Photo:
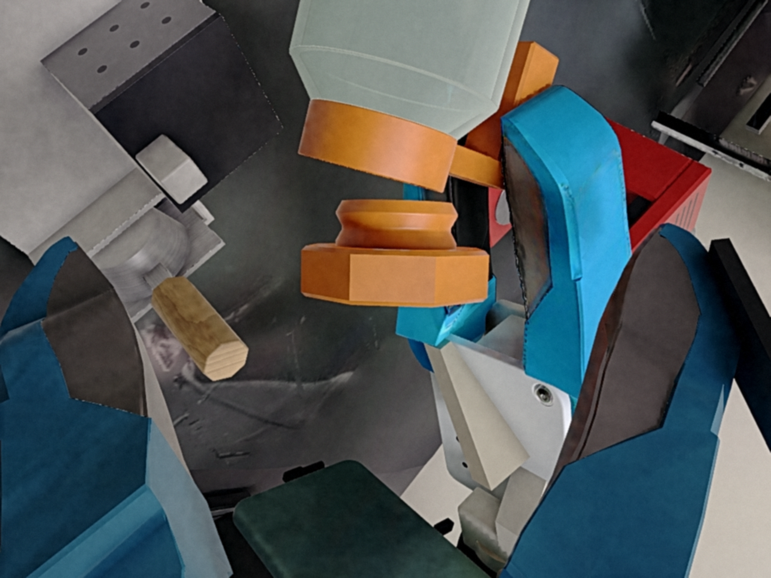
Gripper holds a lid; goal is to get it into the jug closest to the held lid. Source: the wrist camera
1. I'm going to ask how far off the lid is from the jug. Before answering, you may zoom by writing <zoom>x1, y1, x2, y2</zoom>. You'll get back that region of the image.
<zoom>270, 100, 620, 450</zoom>
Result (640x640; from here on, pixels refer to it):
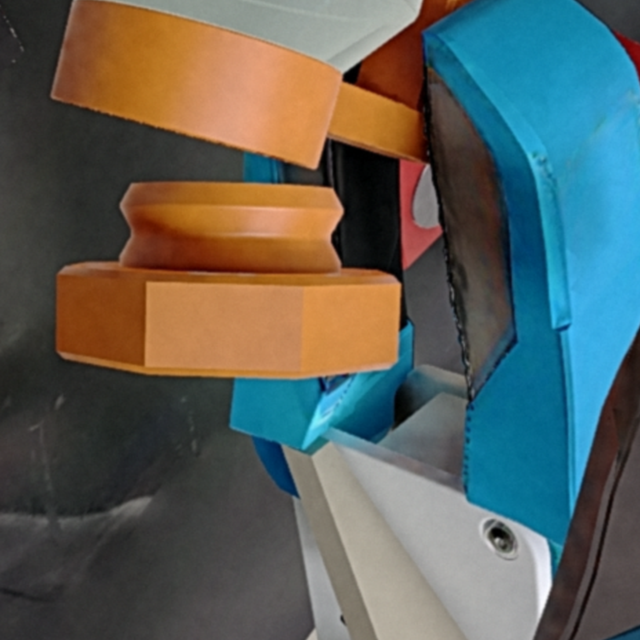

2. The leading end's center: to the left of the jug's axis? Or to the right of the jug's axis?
Right

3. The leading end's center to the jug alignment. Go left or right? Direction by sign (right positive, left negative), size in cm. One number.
-0.83

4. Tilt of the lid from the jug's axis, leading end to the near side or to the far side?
Far side

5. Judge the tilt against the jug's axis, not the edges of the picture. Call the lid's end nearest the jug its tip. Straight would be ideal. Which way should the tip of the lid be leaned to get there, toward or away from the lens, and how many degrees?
Toward the lens, 4°

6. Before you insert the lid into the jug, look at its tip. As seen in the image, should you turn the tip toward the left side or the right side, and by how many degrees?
The right side, 13 degrees

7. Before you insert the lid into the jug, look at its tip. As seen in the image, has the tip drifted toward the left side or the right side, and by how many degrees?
The left side, 13 degrees
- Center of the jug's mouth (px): [184, 134]
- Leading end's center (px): [232, 187]
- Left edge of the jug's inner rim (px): [79, 105]
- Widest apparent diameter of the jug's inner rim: 216 px
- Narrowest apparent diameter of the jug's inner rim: 0 px
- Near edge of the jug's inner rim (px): [181, 133]
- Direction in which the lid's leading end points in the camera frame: [0.03, -0.99, -0.11]
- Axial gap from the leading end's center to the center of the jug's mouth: 0.52 cm
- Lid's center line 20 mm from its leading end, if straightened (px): [194, 327]
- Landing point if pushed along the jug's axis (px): [242, 149]
